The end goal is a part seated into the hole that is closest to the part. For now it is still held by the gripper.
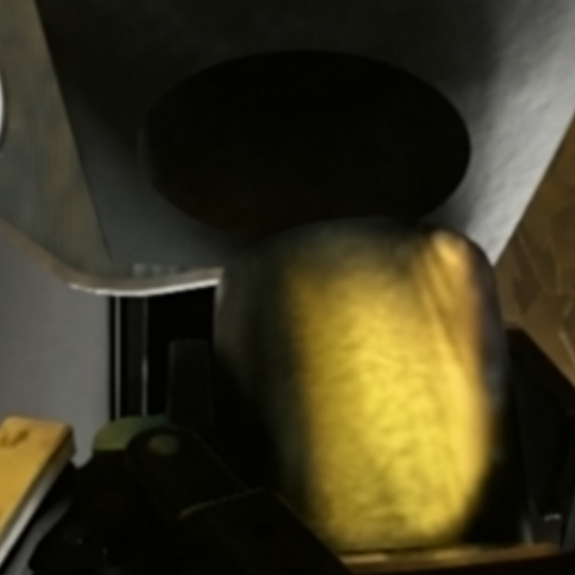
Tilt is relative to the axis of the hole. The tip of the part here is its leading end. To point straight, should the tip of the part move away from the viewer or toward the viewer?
away

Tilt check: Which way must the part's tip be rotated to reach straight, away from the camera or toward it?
The tip must be rotated 2° away from the camera.

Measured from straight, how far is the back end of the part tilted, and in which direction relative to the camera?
2°, away from the camera

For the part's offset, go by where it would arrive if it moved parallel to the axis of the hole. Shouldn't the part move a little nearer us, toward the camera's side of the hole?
Yes

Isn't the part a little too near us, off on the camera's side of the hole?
No

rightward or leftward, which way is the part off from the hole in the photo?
rightward

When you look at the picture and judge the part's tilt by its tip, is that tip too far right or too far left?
The tip is too far left.
